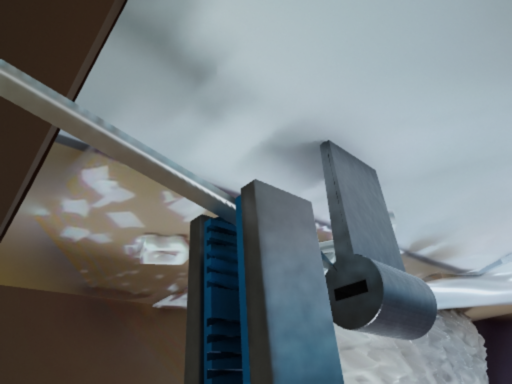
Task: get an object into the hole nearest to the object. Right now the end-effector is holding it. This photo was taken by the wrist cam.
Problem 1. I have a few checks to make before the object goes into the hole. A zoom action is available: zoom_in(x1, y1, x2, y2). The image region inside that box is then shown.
zoom_in(280, 200, 410, 330)
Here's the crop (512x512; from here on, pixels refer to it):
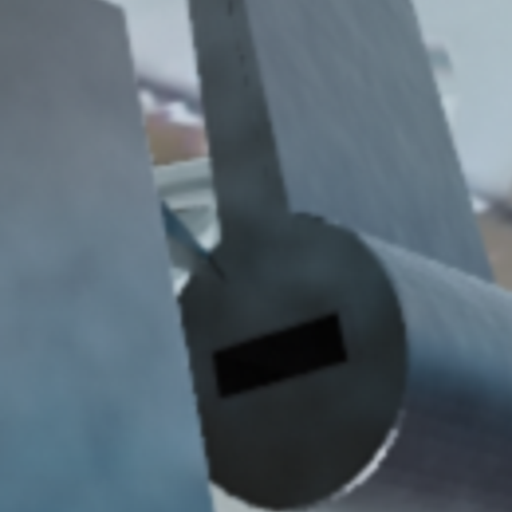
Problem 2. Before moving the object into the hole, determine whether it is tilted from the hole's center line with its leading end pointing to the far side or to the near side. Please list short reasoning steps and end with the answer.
If it were straight, the object would be seen about 38° from end-on
It's seen about 46° from end-on
Its rear end leans 46 - 38 = 8° to the far side, so its leading end points to the near side
Final answer: Near side
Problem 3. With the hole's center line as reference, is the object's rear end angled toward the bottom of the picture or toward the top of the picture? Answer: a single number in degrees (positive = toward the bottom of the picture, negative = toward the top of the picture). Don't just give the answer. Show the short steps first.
Leading end at (228, 284)
10 mm back along its center line: (152, 240)
If it were straight, that would be at (156, 260)
The difference has a component of 18.0 px toward the top of the picture
At about 11.96 px/mm, that's 18.0 / 11.96 = 1.5 mm
Its rear end leans asin(1.5 / 10) = 9° that way, so its leading end points toward the bottom of the picture
Final answer: -9
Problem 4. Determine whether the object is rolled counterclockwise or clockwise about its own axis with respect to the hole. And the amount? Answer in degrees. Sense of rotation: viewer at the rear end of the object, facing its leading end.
19 deg clockwise
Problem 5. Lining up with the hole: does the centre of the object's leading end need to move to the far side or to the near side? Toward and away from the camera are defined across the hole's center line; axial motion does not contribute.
Far side
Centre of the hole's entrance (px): (277, 356)
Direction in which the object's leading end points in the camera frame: [0.75, 0.47, 0.47]
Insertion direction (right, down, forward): [0.73, 0.32, 0.60]
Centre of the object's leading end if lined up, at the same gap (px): (161, 323)
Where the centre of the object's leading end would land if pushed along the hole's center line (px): (341, 321)
